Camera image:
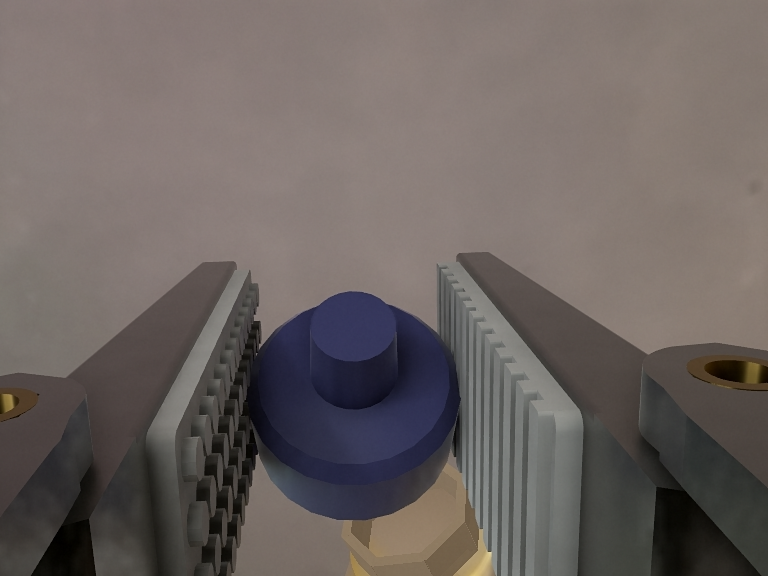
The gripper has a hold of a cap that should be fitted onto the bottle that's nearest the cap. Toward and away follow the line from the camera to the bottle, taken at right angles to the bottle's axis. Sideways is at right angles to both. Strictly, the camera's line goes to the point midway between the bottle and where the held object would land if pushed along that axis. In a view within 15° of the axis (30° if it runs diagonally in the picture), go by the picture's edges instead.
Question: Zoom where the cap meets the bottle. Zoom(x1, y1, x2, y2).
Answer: zoom(140, 186, 530, 576)
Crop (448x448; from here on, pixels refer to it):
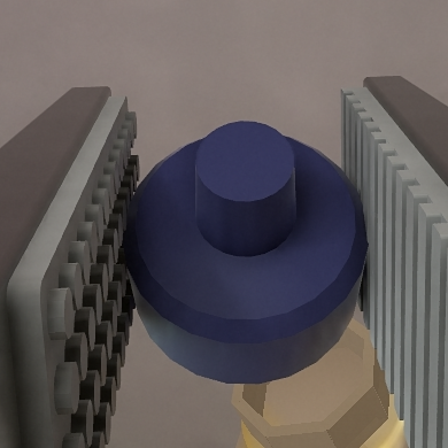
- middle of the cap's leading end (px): (246, 274)
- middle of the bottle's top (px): (303, 368)
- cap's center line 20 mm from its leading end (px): (245, 172)
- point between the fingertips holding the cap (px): (242, 183)
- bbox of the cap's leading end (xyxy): [133, 181, 359, 384]
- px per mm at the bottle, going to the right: 8.0
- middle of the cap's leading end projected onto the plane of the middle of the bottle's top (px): (306, 384)
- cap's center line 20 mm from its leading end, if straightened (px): (173, 139)
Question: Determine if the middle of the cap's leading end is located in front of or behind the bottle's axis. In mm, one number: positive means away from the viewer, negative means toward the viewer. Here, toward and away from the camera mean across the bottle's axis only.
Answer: -2
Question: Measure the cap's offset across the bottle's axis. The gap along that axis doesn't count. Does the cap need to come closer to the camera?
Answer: No.
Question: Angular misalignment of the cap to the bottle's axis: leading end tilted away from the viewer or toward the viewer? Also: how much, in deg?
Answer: away, 23°
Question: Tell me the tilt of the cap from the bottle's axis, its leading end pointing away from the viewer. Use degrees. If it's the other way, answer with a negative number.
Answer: 23
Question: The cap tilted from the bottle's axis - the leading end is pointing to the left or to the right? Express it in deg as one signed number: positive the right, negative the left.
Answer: -13
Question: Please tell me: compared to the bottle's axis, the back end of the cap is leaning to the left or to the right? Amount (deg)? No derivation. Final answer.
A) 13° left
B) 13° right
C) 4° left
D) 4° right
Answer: B
